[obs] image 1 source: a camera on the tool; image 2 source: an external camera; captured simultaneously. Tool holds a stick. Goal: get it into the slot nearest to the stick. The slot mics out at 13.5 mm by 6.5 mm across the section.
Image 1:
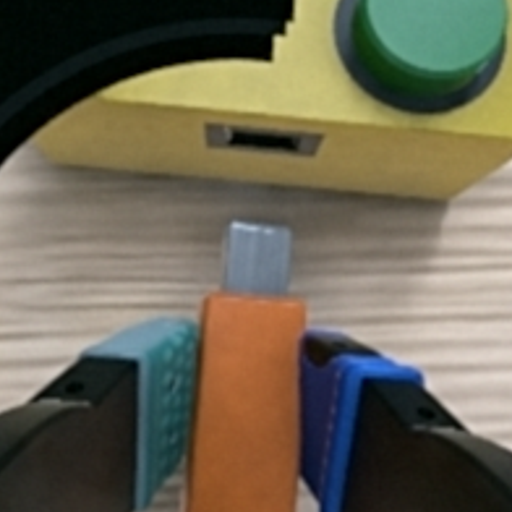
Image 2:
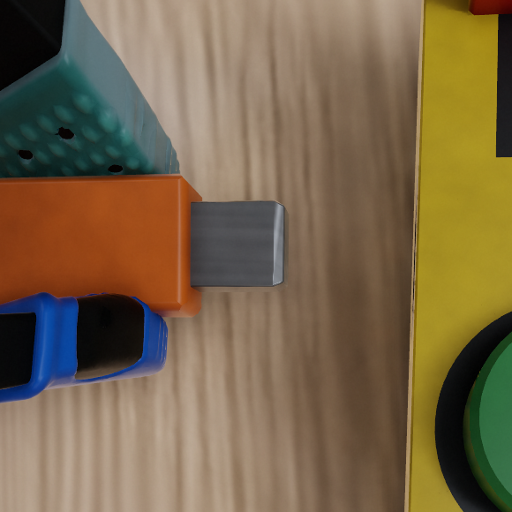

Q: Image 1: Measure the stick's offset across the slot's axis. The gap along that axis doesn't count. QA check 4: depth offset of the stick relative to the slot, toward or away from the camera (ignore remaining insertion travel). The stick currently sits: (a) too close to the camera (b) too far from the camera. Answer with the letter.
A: a

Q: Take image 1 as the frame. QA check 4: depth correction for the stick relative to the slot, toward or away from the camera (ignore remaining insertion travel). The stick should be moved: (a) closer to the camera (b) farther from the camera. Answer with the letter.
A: b

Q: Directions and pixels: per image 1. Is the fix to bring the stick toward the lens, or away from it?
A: Away from the lens, 4 mm.
